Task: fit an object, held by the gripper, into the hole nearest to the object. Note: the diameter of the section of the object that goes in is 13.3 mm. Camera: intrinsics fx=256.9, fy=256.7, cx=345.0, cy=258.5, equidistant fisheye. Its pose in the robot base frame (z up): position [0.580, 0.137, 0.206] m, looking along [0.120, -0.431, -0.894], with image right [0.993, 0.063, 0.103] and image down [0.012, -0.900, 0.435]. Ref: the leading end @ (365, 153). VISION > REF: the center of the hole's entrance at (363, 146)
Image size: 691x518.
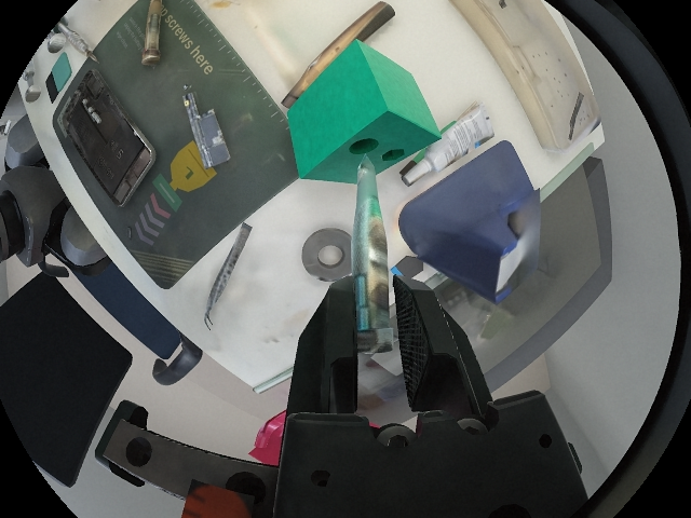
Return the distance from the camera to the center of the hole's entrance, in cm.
12.7 cm

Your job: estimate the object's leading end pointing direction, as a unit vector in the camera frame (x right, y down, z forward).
[-0.01, -0.98, 0.22]

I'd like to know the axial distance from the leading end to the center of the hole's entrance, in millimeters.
3

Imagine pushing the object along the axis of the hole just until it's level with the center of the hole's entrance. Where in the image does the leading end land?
(363, 148)

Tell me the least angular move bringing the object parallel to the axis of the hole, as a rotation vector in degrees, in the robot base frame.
[6, 9, 11]

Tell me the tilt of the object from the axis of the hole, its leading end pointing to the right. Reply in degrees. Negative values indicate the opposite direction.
+11

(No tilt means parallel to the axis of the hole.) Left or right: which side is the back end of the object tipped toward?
Left

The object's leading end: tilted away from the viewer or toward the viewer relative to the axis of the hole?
away

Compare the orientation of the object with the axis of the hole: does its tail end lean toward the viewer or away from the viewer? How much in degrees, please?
10° toward

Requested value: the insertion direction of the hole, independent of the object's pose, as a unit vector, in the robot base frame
[-0.23, 0.82, -0.52]

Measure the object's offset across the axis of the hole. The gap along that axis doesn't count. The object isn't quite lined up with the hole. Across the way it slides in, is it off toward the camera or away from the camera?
away

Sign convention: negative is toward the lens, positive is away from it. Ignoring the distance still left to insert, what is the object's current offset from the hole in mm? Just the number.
2

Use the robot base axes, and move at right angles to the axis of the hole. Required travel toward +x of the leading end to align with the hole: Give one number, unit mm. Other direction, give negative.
0
